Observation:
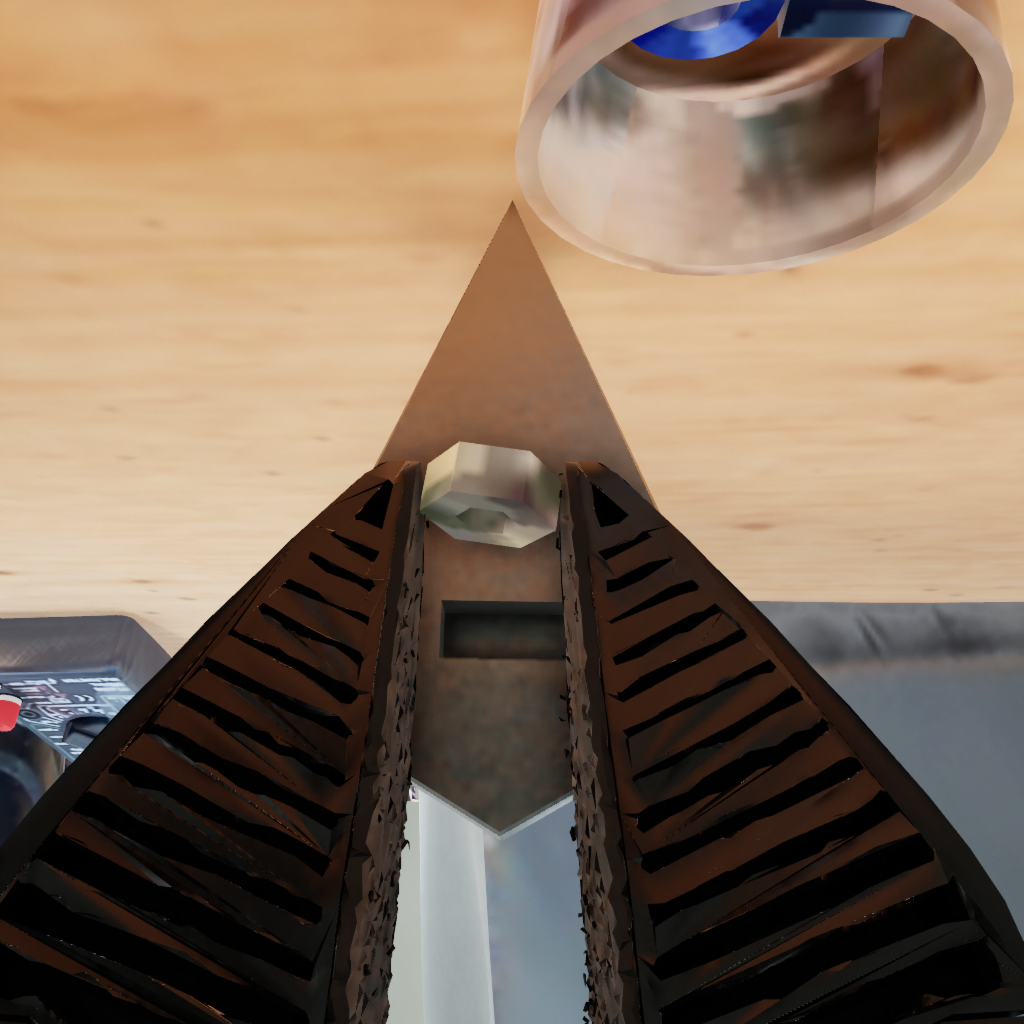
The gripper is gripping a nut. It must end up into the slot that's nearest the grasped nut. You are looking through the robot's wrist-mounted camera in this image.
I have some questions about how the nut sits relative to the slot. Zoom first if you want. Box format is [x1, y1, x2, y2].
[290, 410, 630, 750]
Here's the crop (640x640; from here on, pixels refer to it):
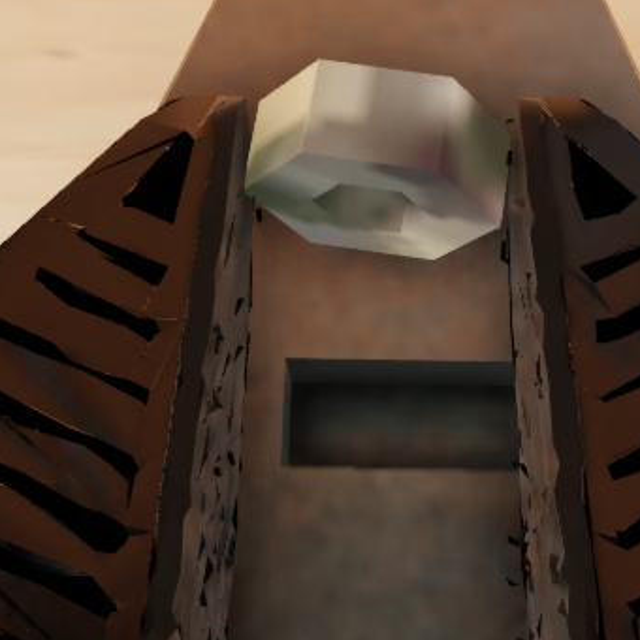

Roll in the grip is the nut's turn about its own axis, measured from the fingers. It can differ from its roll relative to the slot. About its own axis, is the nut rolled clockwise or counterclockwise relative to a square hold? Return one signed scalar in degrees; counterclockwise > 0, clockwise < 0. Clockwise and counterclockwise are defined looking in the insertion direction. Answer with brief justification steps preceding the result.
Across its leading end, its midline runs from (301, 196) to (456, 218)
Square in the fingers, that would run from (300, 207) to (457, 207)
So it's rolled about 8° clockwise
Answer: -8

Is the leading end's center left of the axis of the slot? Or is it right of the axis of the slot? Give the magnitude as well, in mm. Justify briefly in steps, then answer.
Leading end at (379, 207), slot at (402, 413)
Gap along the axis ≈ 23.4 mm
Pushed straight in, it lands at (386, 319)
Its miss has a component of 15.8 px left
Scale that way ≈ 15.97 px/mm
Offset = 15.8 / 15.97 = 1.0 mm
Answer: left, 1.0 mm

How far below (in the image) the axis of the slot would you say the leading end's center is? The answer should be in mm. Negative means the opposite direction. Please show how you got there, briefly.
Leading end at (379, 207), slot at (402, 413)
Gap along the axis ≈ 23.4 mm
Pushed straight in, it lands at (386, 319)
Its miss has a component of 93.9 px up in the image
Scale that way ≈ 15.59 px/mm
Offset = 93.9 / 15.59 = 6.0 mm
Answer: -6.0

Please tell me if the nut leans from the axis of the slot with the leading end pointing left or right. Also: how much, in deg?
left, 1°

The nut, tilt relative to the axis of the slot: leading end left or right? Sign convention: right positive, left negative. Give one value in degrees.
-1

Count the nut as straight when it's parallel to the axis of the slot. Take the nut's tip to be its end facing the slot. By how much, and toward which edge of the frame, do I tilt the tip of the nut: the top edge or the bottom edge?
6° toward the top edge

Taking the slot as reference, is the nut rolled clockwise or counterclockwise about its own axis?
clockwise
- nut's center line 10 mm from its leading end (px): (377, 125)
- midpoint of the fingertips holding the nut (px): (380, 131)
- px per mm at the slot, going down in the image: 15.8
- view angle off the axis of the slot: 12°
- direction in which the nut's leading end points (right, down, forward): [-0.01, 0.40, 0.92]
